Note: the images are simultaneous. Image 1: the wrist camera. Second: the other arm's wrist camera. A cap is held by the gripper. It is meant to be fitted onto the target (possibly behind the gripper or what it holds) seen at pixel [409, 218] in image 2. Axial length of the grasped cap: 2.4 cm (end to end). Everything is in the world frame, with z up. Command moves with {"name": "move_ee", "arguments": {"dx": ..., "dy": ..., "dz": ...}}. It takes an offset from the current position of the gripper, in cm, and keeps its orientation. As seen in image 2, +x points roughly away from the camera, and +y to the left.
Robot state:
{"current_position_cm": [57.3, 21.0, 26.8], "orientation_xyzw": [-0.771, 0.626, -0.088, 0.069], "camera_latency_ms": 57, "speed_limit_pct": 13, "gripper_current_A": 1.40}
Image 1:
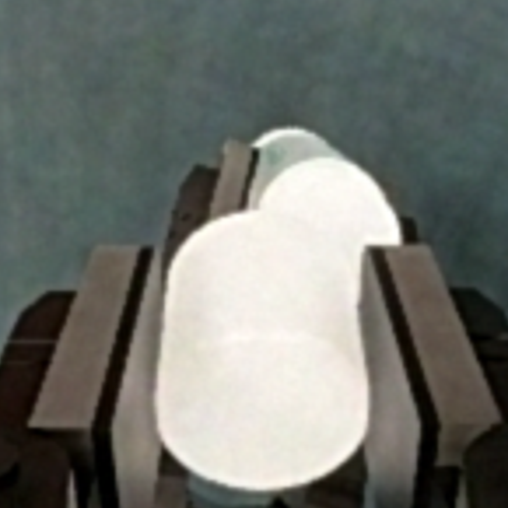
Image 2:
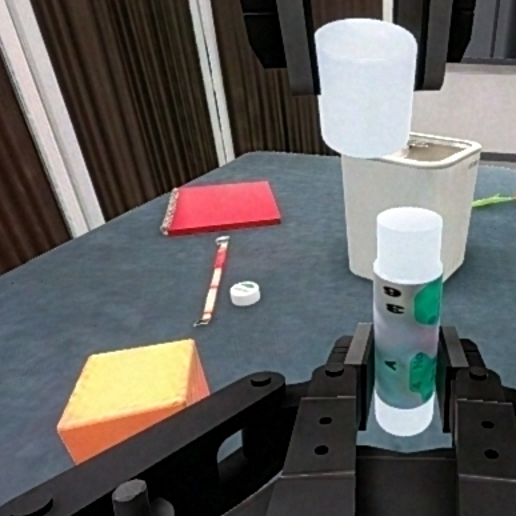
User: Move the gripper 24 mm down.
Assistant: {"name": "move_ee", "arguments": {"dx": 0.0, "dy": 0.0, "dz": -2.4}}
